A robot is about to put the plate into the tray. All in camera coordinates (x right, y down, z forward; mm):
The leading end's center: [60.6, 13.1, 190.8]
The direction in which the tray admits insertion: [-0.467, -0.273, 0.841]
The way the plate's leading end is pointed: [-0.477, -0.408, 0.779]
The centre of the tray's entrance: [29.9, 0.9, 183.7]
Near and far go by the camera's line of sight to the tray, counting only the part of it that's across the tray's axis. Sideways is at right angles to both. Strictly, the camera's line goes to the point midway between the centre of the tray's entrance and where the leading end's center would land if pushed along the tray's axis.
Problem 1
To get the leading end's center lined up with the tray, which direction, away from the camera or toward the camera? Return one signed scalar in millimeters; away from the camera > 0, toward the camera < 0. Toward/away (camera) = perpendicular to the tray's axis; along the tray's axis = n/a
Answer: -31.8
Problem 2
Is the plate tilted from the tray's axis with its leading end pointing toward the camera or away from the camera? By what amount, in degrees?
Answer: Toward, 5 degrees
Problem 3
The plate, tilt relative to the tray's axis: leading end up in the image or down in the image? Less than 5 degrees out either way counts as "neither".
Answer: Up
